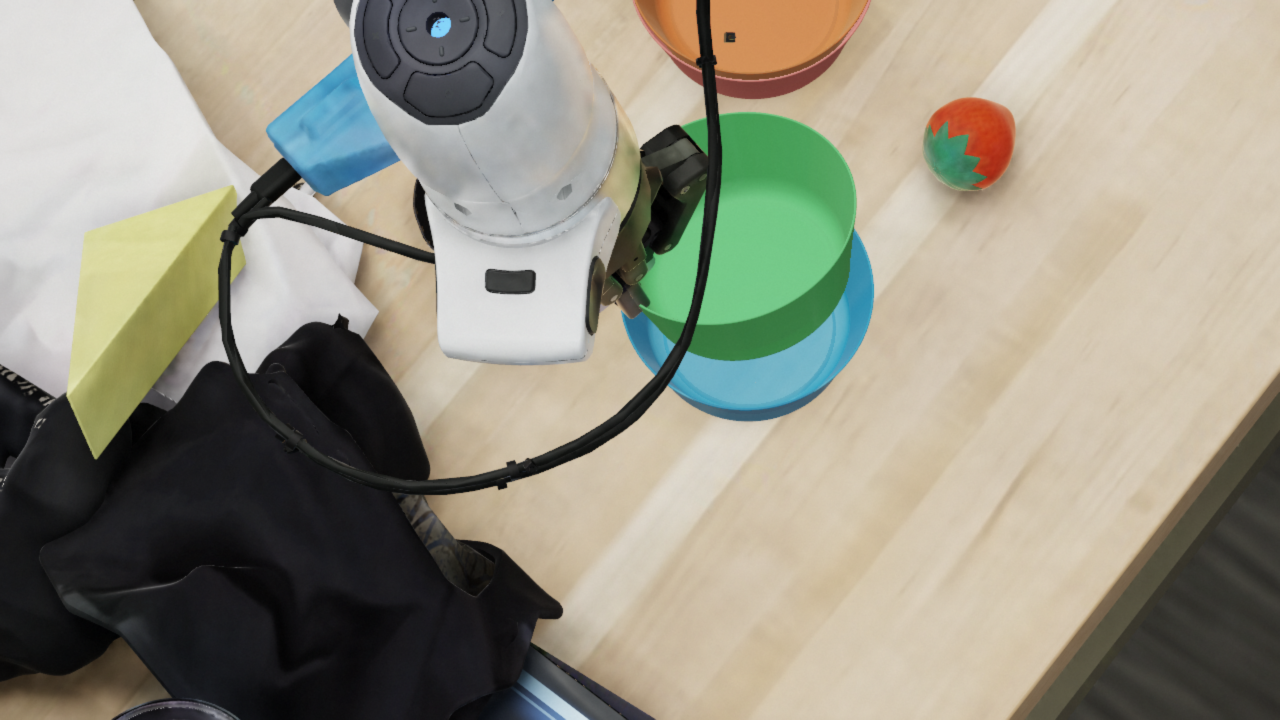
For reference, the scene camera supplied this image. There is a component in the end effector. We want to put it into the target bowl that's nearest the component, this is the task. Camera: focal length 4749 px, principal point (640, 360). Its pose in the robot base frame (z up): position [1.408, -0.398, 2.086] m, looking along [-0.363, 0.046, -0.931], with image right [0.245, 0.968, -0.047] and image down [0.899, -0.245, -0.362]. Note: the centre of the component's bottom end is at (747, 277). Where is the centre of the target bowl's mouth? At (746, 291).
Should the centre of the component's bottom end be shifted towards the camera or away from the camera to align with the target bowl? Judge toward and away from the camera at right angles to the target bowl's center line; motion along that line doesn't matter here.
away

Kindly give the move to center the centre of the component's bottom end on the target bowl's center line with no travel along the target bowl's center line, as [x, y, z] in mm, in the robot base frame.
[-7.1, 0.5, 0.0]

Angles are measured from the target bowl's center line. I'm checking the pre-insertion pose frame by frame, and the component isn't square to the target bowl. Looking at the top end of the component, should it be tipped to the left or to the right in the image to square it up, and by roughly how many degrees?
To the right, about 9°

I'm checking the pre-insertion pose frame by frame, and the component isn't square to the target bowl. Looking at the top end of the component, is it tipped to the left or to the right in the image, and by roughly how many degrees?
To the left, about 9°

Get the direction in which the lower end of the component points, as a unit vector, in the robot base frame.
[0.27, 0.10, -0.96]

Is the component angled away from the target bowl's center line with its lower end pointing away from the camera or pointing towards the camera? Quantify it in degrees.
towards, 14 degrees

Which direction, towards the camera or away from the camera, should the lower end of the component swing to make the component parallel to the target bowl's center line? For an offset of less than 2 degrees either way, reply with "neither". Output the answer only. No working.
away
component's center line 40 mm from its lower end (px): (730, 226)
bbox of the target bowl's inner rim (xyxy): [623, 177, 870, 407]
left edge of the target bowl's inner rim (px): (622, 300)
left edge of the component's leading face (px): (646, 293)
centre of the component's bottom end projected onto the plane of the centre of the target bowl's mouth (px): (749, 305)
